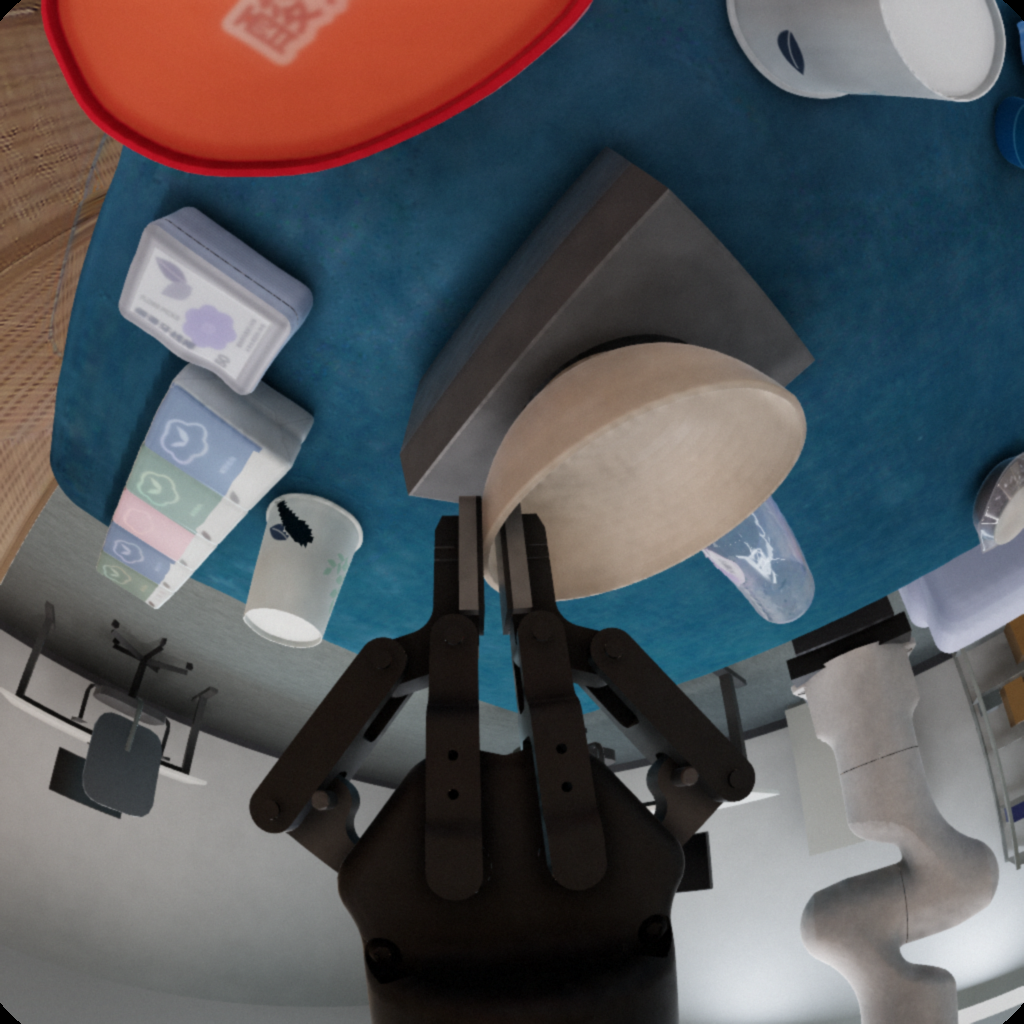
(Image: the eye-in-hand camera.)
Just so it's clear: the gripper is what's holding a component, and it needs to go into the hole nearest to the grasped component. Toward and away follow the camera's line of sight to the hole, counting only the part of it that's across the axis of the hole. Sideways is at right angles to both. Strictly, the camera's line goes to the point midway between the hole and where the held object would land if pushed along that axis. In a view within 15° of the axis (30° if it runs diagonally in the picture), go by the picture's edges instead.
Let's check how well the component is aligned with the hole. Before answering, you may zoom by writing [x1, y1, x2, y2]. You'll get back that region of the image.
[410, 160, 910, 660]
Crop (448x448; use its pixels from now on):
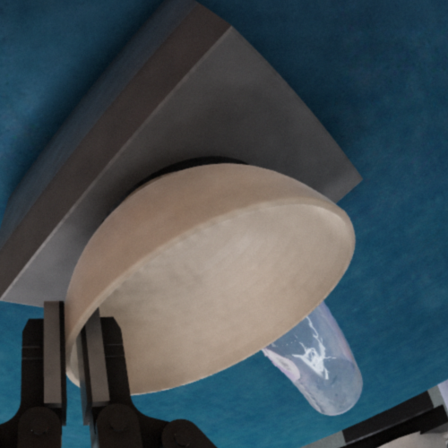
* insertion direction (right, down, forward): [-0.29, -0.82, 0.50]

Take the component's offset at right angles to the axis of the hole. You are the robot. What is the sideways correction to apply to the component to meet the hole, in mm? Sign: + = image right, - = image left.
+4 mm

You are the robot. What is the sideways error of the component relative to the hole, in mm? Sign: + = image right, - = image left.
-4 mm
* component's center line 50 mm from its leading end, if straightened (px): [220, 314]

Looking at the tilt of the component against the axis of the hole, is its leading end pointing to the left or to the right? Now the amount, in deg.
left, 1 deg

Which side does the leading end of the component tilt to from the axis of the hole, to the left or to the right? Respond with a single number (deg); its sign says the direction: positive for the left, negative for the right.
1
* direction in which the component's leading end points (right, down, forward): [-0.30, -0.81, 0.50]
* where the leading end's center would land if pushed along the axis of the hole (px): [168, 217]
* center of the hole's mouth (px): [185, 228]

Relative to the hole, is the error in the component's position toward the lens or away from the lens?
Toward the lens
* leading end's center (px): [169, 219]
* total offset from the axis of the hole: 14 mm
